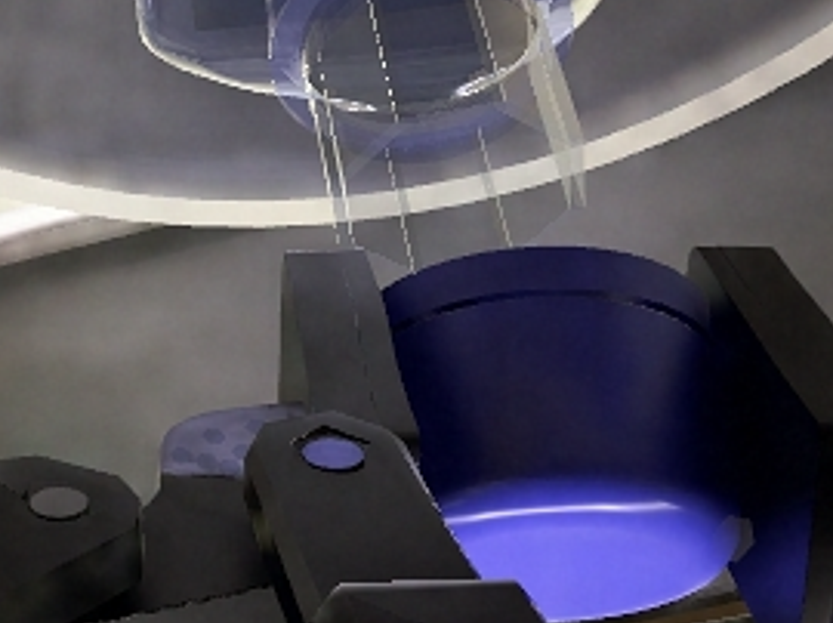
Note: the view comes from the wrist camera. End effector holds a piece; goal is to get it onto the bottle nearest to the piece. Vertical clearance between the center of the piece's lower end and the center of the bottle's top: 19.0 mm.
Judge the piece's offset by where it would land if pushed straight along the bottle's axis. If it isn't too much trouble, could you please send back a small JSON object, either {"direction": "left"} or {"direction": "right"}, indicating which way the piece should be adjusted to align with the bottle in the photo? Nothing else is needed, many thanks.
{"direction": "left"}
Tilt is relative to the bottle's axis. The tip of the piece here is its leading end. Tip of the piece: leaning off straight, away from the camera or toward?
Toward
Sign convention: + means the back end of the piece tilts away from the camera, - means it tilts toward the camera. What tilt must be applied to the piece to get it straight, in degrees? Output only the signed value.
-9.8
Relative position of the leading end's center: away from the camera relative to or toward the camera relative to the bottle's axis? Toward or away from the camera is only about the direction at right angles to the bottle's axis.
toward
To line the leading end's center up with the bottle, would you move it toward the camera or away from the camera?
away
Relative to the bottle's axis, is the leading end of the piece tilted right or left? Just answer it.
right
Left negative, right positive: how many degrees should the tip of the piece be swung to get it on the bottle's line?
-7.7°
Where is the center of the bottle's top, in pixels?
(458, 195)
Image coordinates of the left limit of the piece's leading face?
(351, 351)
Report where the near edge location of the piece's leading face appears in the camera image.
(501, 249)
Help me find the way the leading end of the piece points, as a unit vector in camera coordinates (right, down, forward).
[0.02, -0.85, 0.53]
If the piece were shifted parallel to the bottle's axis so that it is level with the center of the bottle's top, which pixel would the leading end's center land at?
(484, 177)
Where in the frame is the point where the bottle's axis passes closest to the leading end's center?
(497, 349)
